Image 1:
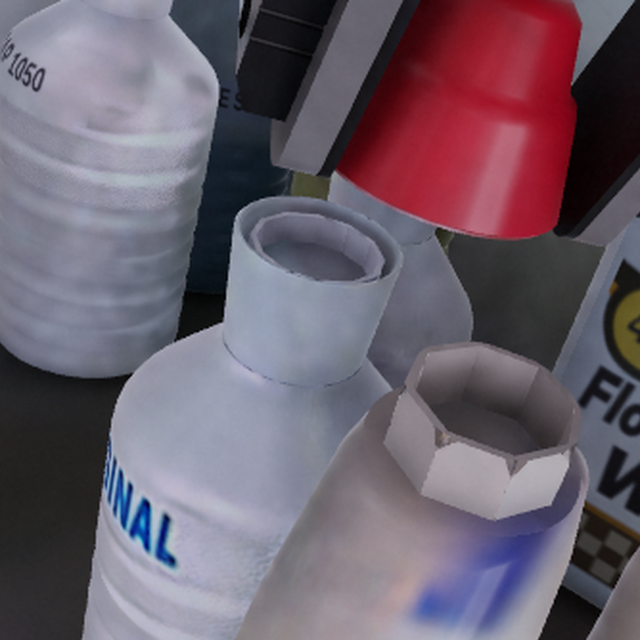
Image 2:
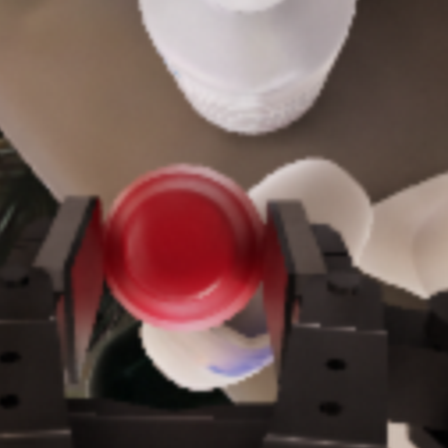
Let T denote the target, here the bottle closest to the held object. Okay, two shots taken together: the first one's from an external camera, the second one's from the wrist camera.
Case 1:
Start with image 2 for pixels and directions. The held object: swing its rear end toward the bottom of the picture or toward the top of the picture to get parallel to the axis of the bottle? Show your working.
Leading end at [183, 248]
20 mm back along its center line: [180, 246]
If it were straight, that would be at [173, 252]
The difference has a component of 5.7 px toward the top of the picture
At about 5.4 px/mm, that's 5.7 / 5.4 = 1.1 mm
Its rear end leans asin(1.1 / 20) = 3° that way, so its leading end points toward the bottom of the picture
Answer: down
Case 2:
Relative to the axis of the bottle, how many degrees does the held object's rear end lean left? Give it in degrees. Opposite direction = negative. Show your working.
Leading end at [183, 248]
20 mm back along its center line: [180, 246]
If it were straight, that would be at [173, 252]
The difference has a component of 6.8 px right
At about 5.4 px/mm, that's 6.8 / 5.4 = 1.3 mm
Its rear end leans asin(1.3 / 20) = 4° that way, so its leading end points left
Answer: -4
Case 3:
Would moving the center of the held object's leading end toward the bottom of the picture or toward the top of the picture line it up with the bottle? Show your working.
Leading end at [183, 248], bottle at [253, 293]
Gap along the axis ≈ 27.8 mm
Pushed straight on, it lands at [194, 244]
Its miss has a component of 49.3 px toward the top of the picture
Scale that way ≈ 4.08 px/mm
Offset = 49.3 / 4.08 = 12.1 mm
Answer: down
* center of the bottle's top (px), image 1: [495, 396]
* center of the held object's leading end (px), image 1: [437, 178]
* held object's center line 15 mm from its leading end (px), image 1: [474, 75]
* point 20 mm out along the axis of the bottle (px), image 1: [540, 285]
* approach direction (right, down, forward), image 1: [-0.32, 0.79, 0.52]
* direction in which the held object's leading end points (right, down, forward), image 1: [-0.36, 0.82, 0.45]
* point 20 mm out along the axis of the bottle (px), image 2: [252, 301]
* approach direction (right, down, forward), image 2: [0.07, 0.10, 0.99]
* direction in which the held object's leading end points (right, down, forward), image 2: [0.01, 0.15, 0.99]
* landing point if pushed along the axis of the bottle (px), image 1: [387, 339]
